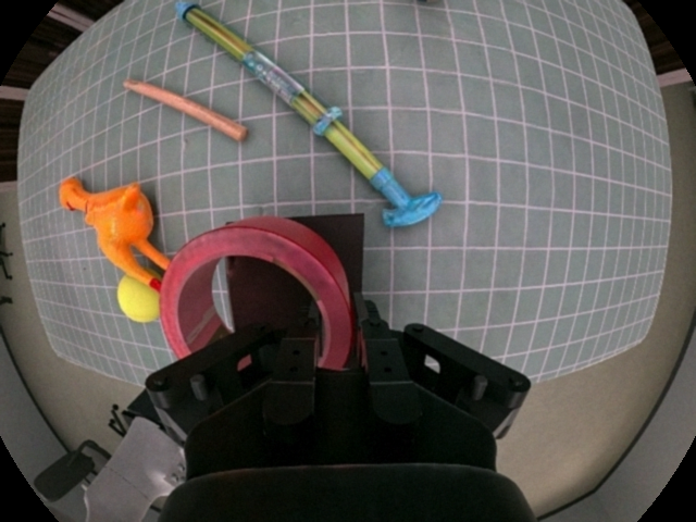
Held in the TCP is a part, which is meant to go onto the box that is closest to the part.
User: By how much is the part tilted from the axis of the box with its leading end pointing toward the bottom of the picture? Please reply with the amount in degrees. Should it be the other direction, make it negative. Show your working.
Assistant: Leading end at (267,297)
30 mm back along its center line: (255,320)
If it were straight, that would be at (250,317)
The difference has a component of 2.0 px toward the bottom of the picture
At about 1.65 px/mm, that's 2.0 / 1.65 = 1.2 mm
Its tail end leans asin(1.2 / 30) = 2° that way, so its leading end points toward the top of the picture
=> -2
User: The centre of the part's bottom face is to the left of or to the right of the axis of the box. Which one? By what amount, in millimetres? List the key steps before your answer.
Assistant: Leading end at (267,297), box at (290,299)
Gap along the axis ≈ 13.3 mm
Pushed straight on, it lands at (273,290)
Its miss has a component of 15.9 px to the left
Scale that way ≈ 1.38 px/mm
Offset = 15.9 / 1.38 = 11.5 mm
=> Left, 11.5 mm
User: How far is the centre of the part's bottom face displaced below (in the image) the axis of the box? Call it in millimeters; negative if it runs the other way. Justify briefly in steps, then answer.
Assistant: Leading end at (267,297), box at (290,299)
Gap along the axis ≈ 13.3 mm
Pushed straight on, it lands at (273,290)
Its miss has a component of 8.4 px toward the top of the picture
Scale that way ≈ 1.35 px/mm
Offset = 8.4 / 1.35 = 6.2 mm
=> -6.2
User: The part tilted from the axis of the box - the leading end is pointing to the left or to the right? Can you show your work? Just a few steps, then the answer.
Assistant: Leading end at (267,297)
30 mm back along its center line: (255,320)
If it were straight, that would be at (250,317)
The difference has a component of 4.9 px to the right
At about 1.66 px/mm, that's 4.9 / 1.66 = 3.0 mm
Its tail end leans asin(3.0 / 30) = 6° that way, so its leading end points to the left
=> Left
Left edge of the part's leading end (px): (196,296)
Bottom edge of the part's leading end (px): (276,363)
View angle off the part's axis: 28°
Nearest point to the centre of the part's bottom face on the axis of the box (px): (285,307)
